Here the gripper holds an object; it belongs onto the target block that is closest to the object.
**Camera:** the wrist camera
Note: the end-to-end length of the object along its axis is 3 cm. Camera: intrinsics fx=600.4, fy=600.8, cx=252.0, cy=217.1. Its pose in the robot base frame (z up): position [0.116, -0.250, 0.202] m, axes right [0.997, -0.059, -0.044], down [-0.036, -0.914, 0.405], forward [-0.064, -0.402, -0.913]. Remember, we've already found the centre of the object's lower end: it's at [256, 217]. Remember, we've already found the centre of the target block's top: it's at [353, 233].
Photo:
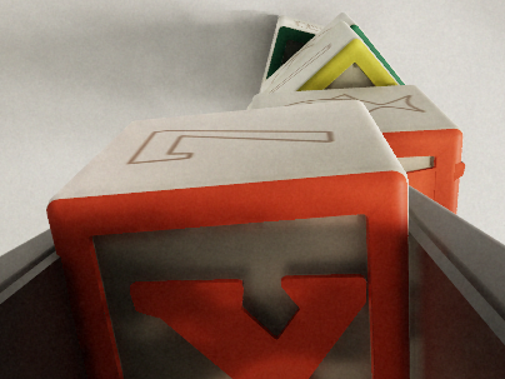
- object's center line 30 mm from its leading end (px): [241, 344]
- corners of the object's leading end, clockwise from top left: [127, 119], [364, 96], [372, 306], [165, 320]
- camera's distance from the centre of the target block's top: 8.9 cm
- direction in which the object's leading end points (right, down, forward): [0.05, -0.38, 0.92]
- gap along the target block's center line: 5.8 mm
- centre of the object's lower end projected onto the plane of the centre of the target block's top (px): [257, 201]
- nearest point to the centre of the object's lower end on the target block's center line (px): [358, 251]
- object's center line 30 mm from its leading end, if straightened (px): [243, 353]

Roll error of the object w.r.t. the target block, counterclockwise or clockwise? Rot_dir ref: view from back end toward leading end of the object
counterclockwise

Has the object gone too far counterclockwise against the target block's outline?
Yes

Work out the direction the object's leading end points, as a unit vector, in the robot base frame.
[0.00, -0.03, -1.00]

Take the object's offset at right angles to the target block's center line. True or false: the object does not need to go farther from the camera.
False

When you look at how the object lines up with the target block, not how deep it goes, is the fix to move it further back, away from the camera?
Yes

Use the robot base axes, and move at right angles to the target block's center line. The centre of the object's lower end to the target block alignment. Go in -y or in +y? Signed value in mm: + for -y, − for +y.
5.6

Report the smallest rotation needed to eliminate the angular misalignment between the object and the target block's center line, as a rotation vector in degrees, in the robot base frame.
[2, 0, 0]

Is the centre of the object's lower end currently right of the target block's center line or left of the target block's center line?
left

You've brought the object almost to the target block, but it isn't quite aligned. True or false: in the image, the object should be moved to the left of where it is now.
False

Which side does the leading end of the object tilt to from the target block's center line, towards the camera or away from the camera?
away

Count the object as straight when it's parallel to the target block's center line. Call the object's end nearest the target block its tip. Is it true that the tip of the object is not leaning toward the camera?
Yes

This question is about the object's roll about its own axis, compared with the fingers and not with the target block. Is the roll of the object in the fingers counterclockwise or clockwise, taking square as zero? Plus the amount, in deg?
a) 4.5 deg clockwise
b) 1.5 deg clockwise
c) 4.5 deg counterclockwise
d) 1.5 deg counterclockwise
d

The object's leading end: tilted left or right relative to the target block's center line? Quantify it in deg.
right, 0.1 deg
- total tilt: 1.8 deg
